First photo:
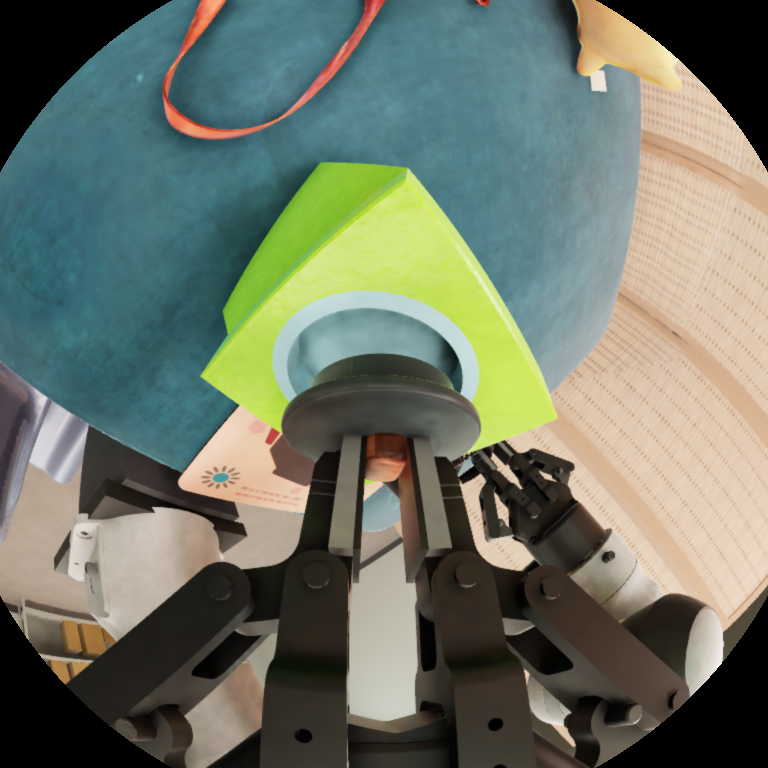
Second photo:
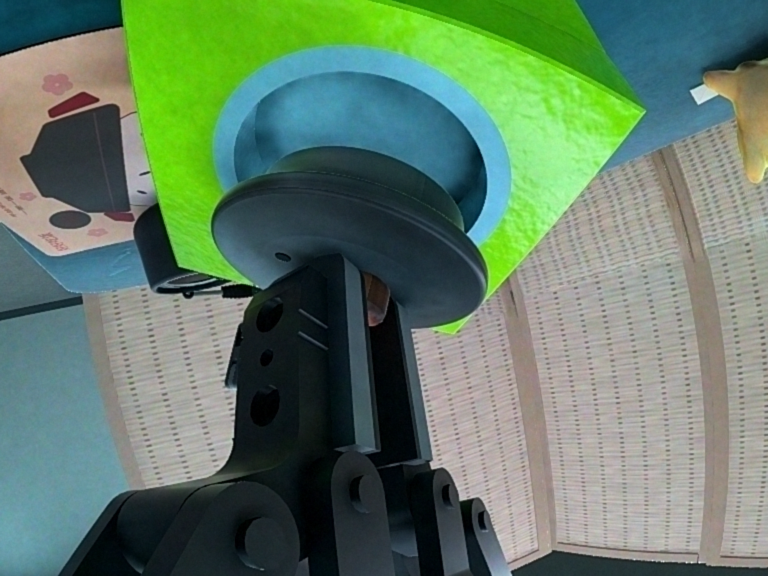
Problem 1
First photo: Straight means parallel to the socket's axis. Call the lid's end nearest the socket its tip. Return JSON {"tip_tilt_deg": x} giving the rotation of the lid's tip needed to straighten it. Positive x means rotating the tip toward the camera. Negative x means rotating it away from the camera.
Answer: {"tip_tilt_deg": -8}

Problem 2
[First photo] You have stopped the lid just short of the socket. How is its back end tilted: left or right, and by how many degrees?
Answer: Right, 5°

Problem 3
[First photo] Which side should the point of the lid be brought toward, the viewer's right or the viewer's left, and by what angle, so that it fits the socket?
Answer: The viewer's right, 5°

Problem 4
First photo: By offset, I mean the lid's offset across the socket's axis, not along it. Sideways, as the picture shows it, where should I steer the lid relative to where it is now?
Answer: Further left
